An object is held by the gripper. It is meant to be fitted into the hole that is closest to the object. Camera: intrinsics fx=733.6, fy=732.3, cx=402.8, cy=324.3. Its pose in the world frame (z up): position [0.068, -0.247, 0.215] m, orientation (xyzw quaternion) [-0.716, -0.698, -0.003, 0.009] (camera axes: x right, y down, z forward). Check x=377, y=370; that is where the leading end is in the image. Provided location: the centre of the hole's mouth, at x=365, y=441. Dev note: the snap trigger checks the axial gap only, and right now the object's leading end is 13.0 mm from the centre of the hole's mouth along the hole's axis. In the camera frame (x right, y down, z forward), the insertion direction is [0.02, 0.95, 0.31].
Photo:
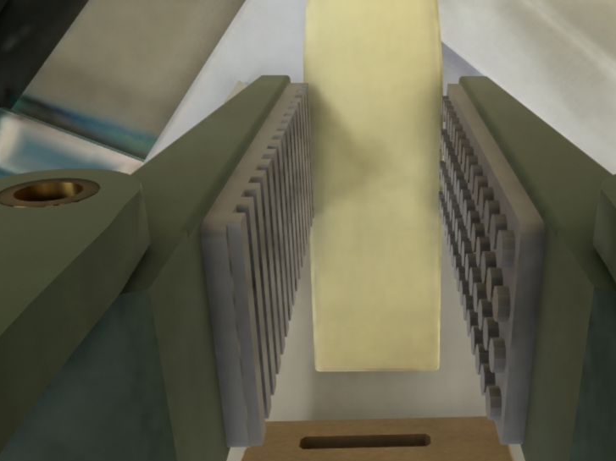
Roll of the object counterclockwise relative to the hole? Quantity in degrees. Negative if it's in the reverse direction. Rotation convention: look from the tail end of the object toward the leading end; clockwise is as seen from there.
2
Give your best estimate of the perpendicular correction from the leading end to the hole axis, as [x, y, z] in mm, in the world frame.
[0.9, -2.6, 2.6]
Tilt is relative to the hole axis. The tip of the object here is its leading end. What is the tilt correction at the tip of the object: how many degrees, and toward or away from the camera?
3° away from the camera
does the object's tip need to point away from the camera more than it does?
yes
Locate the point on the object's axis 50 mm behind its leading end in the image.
x=374, y=82
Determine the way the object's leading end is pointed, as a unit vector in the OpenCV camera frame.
[0.00, 0.97, 0.25]
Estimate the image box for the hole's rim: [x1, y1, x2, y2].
[298, 433, 431, 449]
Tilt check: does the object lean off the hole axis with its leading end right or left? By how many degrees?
Left, 1 degree
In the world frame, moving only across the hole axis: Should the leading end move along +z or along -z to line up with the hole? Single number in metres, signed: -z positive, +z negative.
-0.003
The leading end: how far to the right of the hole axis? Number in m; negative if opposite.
0.003
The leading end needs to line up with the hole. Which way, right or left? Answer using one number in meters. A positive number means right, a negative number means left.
-0.003
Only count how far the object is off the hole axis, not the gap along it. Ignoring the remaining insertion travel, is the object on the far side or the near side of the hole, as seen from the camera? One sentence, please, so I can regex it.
It is on the far side.
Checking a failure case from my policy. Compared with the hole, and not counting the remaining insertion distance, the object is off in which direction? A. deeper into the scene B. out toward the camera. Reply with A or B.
A
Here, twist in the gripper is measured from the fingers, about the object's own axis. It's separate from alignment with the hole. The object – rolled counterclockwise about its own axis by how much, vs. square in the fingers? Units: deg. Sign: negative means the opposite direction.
1
